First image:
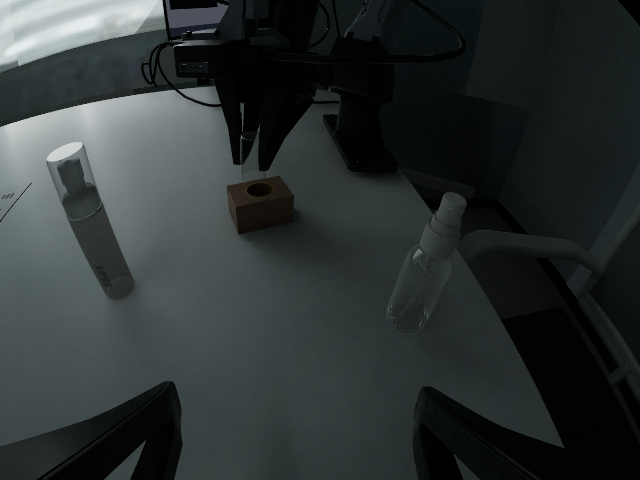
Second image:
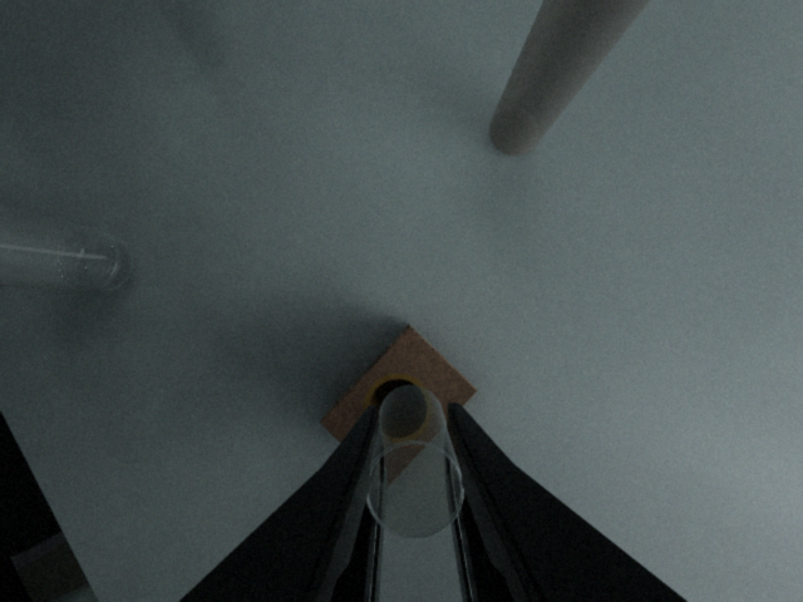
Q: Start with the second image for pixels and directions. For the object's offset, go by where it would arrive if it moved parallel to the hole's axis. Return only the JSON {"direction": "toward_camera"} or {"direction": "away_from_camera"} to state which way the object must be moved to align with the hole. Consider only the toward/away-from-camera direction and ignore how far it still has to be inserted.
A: {"direction": "away_from_camera"}

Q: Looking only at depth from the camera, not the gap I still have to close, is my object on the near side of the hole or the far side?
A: It's on the near side.

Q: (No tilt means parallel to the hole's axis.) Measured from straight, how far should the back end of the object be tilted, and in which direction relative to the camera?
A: 4°, toward the camera

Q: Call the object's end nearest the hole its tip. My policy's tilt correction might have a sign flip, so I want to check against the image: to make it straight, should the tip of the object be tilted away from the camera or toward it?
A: The tip should be tilted away from the camera.

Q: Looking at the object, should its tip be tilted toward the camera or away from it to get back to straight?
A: away

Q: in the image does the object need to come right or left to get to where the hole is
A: left

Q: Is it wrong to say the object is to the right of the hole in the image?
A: No
